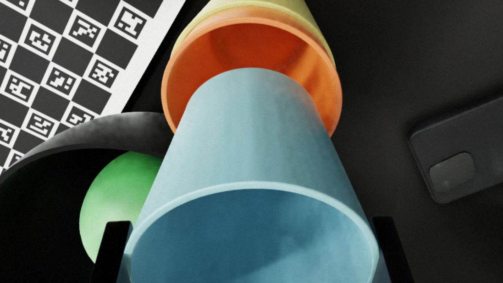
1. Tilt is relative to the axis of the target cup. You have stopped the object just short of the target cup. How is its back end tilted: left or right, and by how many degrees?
Right, 4°

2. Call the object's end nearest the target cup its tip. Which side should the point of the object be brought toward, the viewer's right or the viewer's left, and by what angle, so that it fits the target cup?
The viewer's right, 4°

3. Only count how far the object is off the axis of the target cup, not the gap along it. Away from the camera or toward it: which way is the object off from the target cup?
away

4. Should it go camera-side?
Yes.

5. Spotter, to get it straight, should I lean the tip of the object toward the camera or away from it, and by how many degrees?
Away from the camera, 2°

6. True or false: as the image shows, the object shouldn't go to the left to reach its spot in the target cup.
False

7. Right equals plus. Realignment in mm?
-0.8 mm
